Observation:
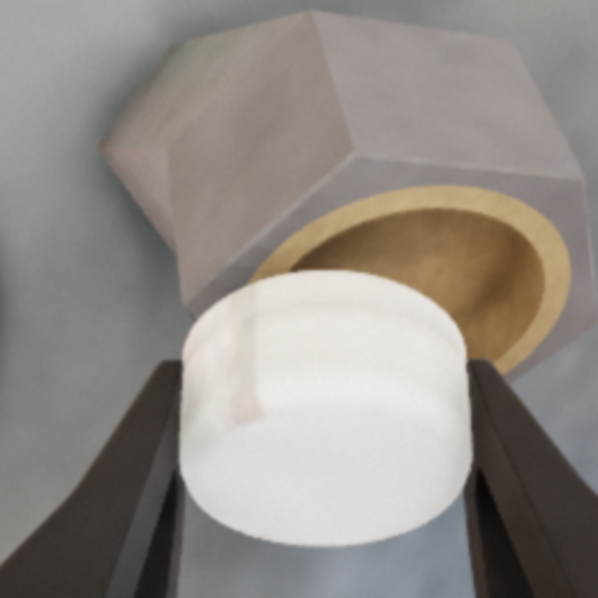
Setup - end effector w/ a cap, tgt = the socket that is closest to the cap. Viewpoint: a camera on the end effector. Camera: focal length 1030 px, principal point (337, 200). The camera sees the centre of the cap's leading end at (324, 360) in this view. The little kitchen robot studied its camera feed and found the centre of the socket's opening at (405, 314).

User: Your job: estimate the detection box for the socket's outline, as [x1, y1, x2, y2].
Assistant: [262, 208, 543, 403]

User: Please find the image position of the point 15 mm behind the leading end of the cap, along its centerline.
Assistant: (326, 446)

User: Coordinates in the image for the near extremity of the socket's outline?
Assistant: (384, 214)

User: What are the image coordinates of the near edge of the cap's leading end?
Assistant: (295, 266)

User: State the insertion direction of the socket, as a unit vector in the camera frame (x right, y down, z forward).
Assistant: [-0.18, -0.67, 0.72]

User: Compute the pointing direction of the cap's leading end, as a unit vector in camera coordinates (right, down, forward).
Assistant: [-0.02, -0.69, 0.73]

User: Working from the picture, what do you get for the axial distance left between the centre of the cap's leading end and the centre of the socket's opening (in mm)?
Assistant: 8.7 mm

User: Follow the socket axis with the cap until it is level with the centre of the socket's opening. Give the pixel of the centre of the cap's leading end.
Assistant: (314, 316)

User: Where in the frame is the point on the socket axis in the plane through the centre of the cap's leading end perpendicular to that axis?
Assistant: (418, 356)

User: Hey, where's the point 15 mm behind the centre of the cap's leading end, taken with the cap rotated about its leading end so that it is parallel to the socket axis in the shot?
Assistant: (343, 444)

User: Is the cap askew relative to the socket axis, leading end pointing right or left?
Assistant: Right

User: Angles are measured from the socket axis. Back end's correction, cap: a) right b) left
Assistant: a

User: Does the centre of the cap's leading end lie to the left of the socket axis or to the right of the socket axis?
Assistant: Left

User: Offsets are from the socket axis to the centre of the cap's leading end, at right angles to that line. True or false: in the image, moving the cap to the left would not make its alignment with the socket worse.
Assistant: False

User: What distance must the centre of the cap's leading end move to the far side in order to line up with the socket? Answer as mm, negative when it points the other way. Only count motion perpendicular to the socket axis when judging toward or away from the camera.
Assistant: 5.2

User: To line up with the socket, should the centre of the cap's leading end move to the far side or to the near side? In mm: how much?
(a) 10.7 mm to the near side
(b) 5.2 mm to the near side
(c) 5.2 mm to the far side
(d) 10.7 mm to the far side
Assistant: c
